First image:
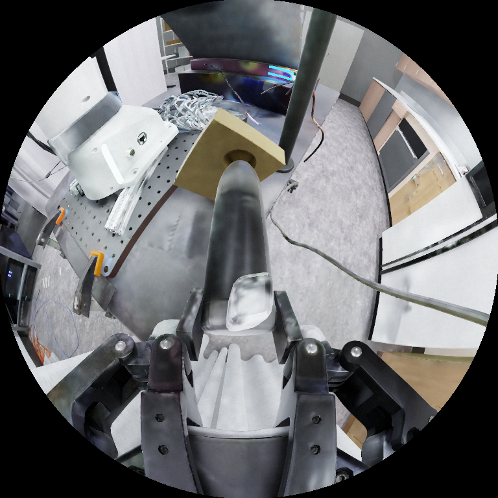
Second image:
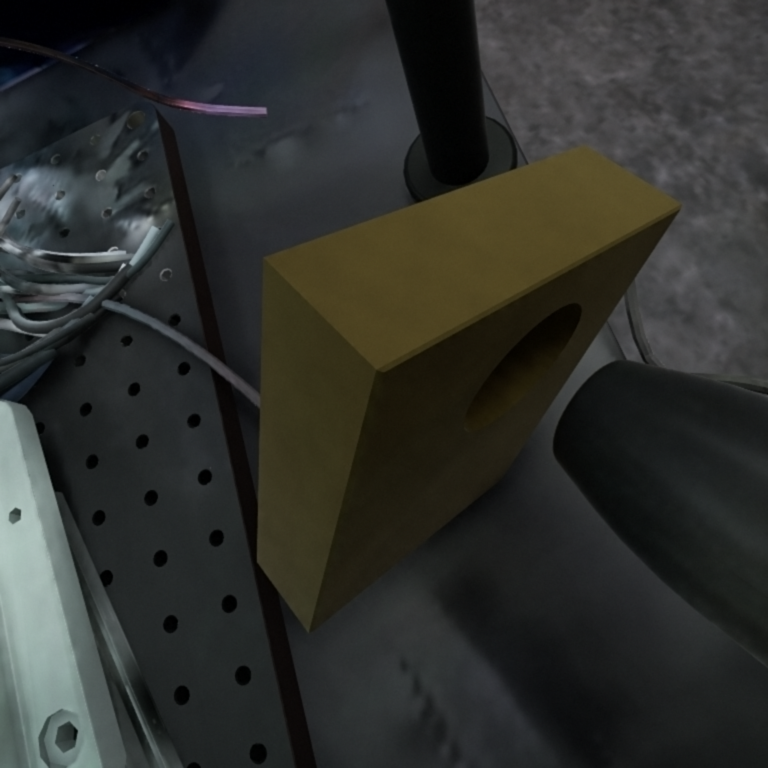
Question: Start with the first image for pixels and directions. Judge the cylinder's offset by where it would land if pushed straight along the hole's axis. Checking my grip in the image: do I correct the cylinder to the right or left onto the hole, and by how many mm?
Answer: Left, 1.5 mm
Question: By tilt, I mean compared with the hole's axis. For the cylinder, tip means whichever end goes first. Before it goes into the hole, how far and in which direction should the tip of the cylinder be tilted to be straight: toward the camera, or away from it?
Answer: 15° toward the camera
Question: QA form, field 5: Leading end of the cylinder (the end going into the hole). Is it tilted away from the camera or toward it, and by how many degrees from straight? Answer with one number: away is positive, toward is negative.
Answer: 15°
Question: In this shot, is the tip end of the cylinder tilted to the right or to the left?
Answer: It's tilted to the left.
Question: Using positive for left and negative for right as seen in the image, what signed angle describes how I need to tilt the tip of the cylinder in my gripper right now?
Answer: -3°
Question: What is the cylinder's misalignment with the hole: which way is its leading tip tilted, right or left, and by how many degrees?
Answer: Left, 3 degrees
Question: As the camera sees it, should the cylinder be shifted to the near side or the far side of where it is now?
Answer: the far side
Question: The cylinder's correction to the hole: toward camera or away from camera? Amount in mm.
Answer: Away from camera, 4.4 mm.
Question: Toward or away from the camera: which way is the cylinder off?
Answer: Toward the camera
